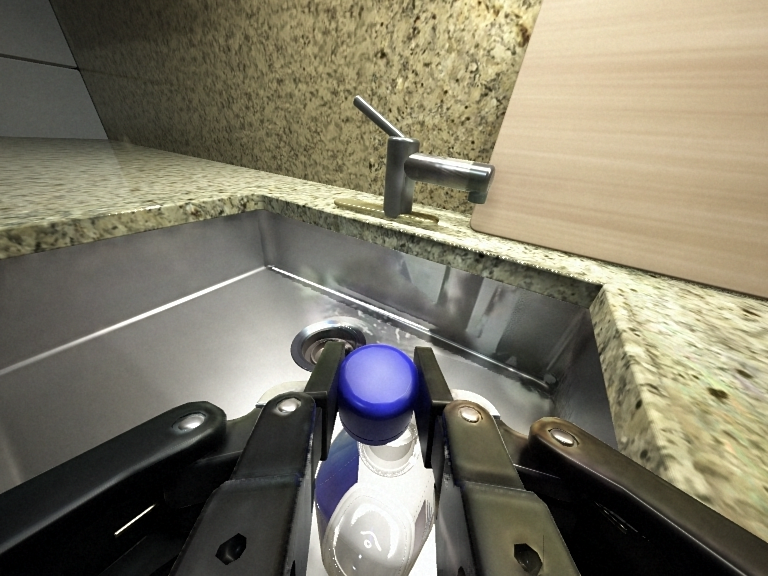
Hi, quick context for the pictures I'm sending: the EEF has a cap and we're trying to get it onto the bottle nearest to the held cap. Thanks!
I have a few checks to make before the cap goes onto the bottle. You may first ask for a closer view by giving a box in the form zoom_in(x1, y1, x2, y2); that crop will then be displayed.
zoom_in(300, 340, 460, 500)
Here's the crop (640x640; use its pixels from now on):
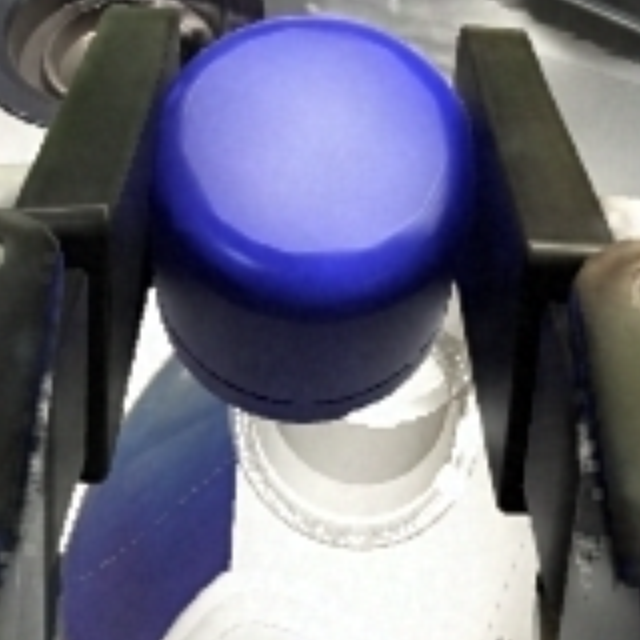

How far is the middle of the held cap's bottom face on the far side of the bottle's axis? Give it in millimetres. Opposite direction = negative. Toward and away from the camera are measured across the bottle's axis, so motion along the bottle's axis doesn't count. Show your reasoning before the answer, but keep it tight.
Bottom at (302, 263), bottle at (373, 301)
Gap along the axis ≈ 11.9 mm
Pushed straight on, it lands at (296, 329)
Its miss has a component of 40.6 px toward the camera
Scale that way ≈ 8.84 px/mm
Offset = 40.6 / 8.84 = 4.6 mm
Answer: -4.6

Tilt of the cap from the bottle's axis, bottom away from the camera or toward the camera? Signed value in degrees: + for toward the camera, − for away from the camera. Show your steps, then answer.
Bottom at (302, 263)
20 mm back along its center line: (313, 144)
If it were straight, that would be at (316, 130)
The difference has a component of 13.9 px toward the camera
At about 9.05 px/mm, that's 13.9 / 9.05 = 1.5 mm
Its top leans asin(1.5 / 20) = 4° that way, so its bottom points away from the camera
Answer: -4
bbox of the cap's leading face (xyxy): [152, 136, 450, 424]
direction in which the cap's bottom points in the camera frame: [-0.07, 0.81, 0.58]
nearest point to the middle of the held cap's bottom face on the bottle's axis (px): (384, 235)
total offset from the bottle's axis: 9.2 mm
